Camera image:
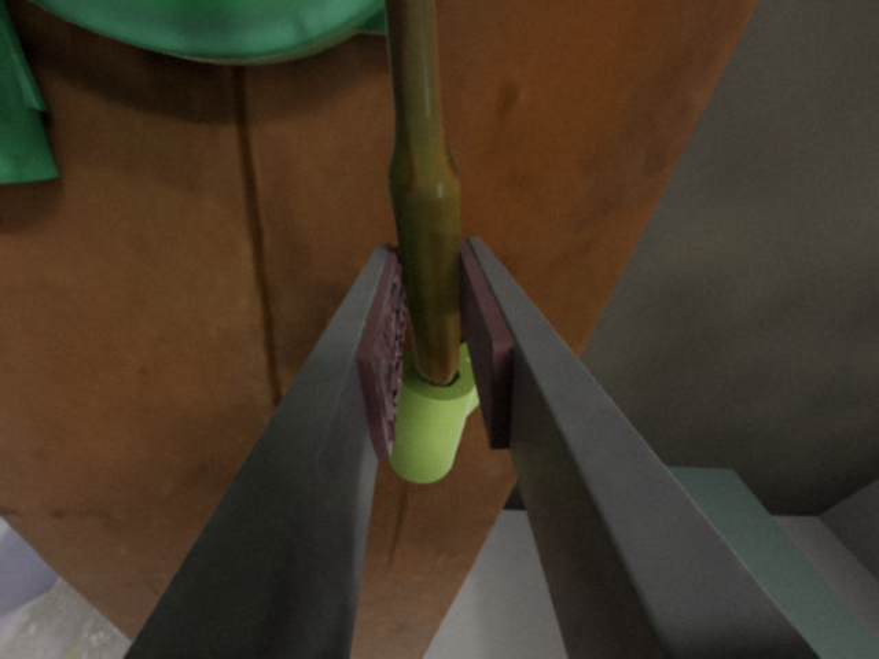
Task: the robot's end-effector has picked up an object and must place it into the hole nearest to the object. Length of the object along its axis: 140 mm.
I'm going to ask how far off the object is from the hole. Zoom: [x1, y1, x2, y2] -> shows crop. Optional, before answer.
[320, 210, 560, 450]
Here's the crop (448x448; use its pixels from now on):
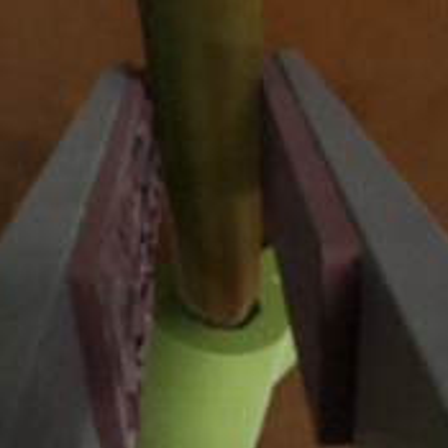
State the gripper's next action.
Tilt the object's rear end 10 deg to the right and 10 deg further from the camera, pivoting on its leading end. Shift the object 1.0 mm to the left and 4.7 mm further from the camera. Then slide it straight in.
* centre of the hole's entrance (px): (219, 299)
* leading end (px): (222, 312)
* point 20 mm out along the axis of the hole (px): (236, 218)
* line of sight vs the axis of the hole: 48 deg
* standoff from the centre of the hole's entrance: 1.2 mm
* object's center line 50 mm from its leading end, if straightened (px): (275, 64)
